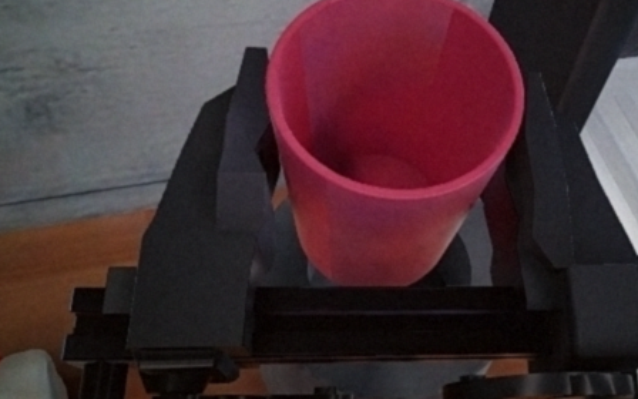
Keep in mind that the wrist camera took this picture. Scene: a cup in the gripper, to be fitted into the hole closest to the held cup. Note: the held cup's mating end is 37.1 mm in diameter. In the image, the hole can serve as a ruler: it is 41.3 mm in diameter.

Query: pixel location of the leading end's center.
[374, 219]
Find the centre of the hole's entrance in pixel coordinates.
[390, 265]
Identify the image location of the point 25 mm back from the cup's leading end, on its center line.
[383, 167]
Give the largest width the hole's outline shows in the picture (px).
164
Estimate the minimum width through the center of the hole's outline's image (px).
146
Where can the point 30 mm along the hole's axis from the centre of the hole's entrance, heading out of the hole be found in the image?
[408, 199]
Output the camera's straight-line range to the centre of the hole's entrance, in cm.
18.9 cm
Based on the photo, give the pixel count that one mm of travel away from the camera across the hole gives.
3.5
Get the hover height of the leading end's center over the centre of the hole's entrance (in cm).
2.5
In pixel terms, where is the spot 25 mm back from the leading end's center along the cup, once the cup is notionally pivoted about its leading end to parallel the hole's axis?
[388, 152]
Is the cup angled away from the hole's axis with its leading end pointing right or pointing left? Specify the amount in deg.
0.6 degrees right
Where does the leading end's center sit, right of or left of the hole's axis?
left
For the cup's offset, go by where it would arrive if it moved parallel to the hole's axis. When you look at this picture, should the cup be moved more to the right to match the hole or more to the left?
right
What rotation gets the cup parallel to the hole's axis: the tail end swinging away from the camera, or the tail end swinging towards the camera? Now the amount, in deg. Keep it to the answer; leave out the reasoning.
8.3 degrees away
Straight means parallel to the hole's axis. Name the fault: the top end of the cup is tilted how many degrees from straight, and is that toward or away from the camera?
8.3 degrees toward the camera
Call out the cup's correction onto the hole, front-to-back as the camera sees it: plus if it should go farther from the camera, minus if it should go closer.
+4 mm
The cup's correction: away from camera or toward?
Away from the camera.
